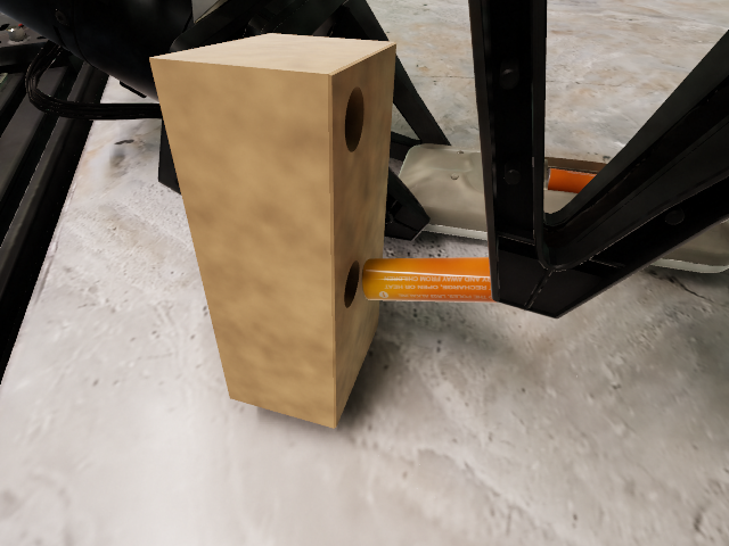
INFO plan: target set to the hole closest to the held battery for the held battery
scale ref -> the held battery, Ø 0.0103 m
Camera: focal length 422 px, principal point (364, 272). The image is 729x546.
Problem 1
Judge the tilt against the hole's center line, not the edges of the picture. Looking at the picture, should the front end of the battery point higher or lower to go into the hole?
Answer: higher
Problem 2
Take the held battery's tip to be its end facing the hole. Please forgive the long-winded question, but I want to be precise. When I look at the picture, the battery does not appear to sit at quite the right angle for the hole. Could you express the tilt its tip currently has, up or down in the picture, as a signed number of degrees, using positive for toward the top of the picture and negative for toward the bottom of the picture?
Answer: -10°
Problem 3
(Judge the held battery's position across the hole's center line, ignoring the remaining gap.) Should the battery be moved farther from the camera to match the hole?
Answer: No
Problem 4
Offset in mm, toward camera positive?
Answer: -2.1 mm
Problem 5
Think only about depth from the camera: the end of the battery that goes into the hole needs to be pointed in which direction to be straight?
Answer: Toward the camera
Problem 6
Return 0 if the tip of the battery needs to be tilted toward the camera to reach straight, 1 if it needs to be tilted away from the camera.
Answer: 0
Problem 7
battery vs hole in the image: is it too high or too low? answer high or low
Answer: high
